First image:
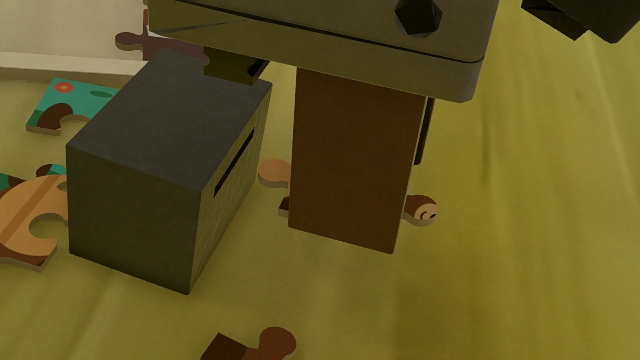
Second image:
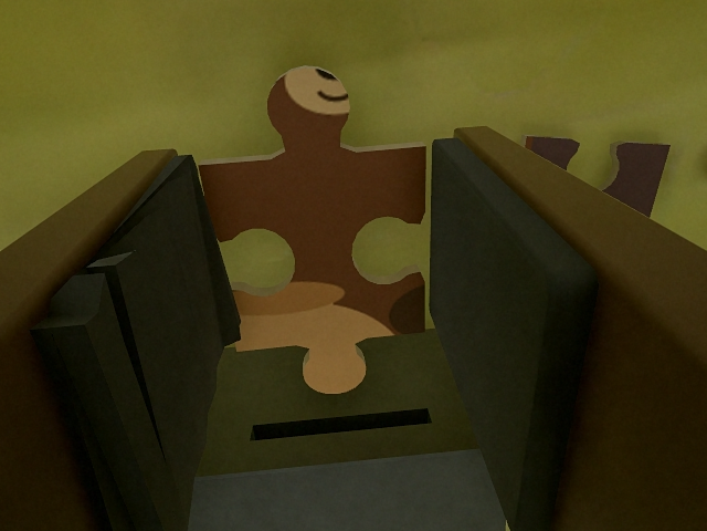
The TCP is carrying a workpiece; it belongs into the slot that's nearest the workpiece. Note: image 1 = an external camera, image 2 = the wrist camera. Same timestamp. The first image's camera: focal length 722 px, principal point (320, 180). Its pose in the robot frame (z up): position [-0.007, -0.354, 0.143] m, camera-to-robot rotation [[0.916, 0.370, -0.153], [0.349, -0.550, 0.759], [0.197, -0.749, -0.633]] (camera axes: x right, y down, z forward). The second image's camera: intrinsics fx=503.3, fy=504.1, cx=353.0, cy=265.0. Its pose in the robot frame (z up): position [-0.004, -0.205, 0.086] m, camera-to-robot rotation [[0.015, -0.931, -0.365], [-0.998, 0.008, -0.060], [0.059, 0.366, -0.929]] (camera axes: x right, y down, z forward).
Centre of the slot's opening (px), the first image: (235, 160)
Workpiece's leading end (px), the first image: (258, 169)
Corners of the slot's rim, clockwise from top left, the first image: (254, 125), (253, 136), (213, 198), (214, 187)
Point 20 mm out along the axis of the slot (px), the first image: (303, 183)
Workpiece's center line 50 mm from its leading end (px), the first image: (436, 214)
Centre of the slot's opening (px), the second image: (340, 424)
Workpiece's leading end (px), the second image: (336, 388)
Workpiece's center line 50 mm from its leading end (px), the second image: (304, 66)
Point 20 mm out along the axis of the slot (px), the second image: (330, 319)
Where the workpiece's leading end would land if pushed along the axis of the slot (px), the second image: (339, 423)
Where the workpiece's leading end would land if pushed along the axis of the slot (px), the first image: (235, 161)
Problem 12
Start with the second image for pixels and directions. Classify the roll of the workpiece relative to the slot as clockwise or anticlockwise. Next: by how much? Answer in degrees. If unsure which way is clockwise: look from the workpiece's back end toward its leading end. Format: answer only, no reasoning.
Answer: Anticlockwise, 1°
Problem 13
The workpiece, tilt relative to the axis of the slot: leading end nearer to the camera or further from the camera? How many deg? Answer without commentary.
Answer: Further, 6°
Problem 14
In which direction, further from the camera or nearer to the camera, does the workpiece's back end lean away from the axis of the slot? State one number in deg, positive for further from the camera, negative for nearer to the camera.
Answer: -6
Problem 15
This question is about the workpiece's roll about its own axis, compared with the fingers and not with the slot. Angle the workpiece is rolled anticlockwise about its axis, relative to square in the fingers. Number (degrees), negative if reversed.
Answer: +1
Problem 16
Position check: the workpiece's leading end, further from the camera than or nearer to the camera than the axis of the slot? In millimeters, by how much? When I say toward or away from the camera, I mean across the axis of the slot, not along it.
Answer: Further, 0.3 mm
